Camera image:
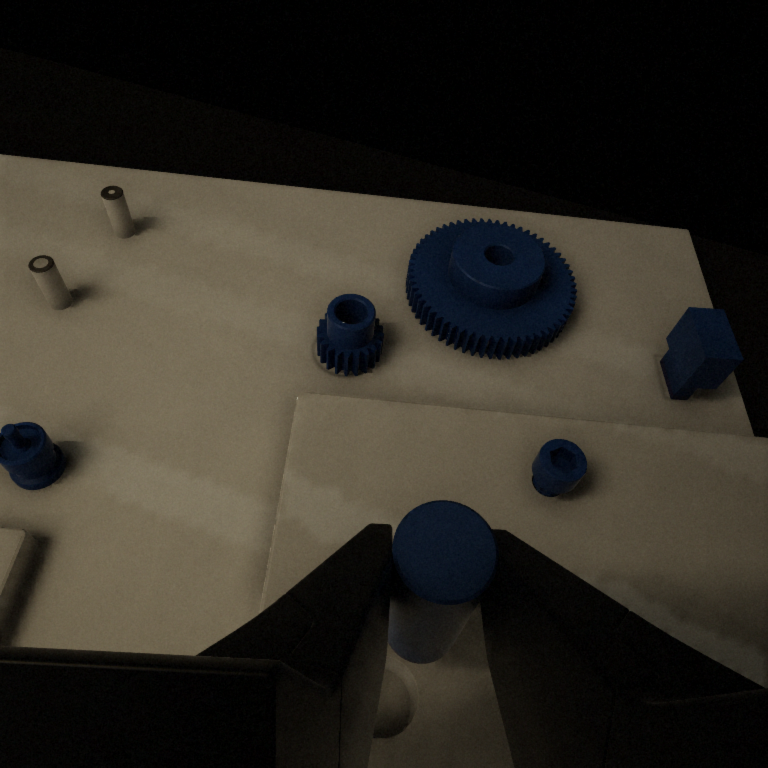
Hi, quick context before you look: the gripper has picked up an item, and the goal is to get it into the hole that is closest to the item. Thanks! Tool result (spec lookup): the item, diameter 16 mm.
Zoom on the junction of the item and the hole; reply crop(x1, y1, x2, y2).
crop(260, 470, 550, 760)
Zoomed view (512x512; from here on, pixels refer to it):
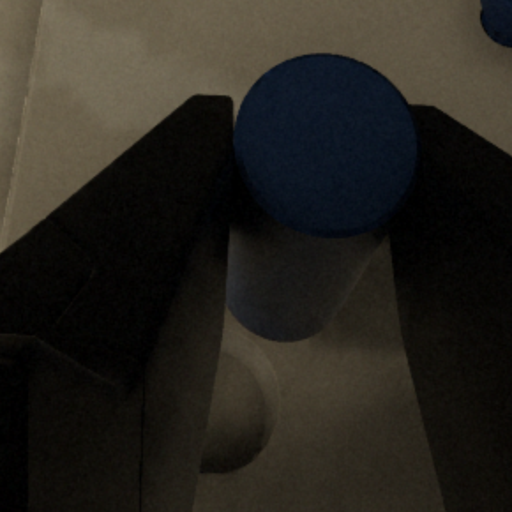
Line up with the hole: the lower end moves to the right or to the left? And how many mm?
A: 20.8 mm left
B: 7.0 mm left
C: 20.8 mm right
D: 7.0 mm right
B
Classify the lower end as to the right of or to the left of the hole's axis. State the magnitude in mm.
7.0 mm right
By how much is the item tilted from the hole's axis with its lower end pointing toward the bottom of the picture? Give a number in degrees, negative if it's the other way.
-0.9
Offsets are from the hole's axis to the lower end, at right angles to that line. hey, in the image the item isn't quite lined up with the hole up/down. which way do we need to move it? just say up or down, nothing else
down
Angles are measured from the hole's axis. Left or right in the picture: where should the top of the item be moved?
Right
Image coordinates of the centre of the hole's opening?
(214, 398)
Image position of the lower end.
(282, 272)
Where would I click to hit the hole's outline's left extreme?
(148, 397)
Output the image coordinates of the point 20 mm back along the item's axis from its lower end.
(297, 229)
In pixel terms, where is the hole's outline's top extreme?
(214, 328)
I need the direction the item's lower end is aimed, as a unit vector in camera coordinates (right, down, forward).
[-0.03, 0.55, 0.83]
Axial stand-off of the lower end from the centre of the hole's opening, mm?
Can't tell exactly from nearly end-on: roughly 15 to 32 mm. A look from the side would help.
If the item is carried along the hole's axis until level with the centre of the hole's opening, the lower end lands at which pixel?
(265, 304)
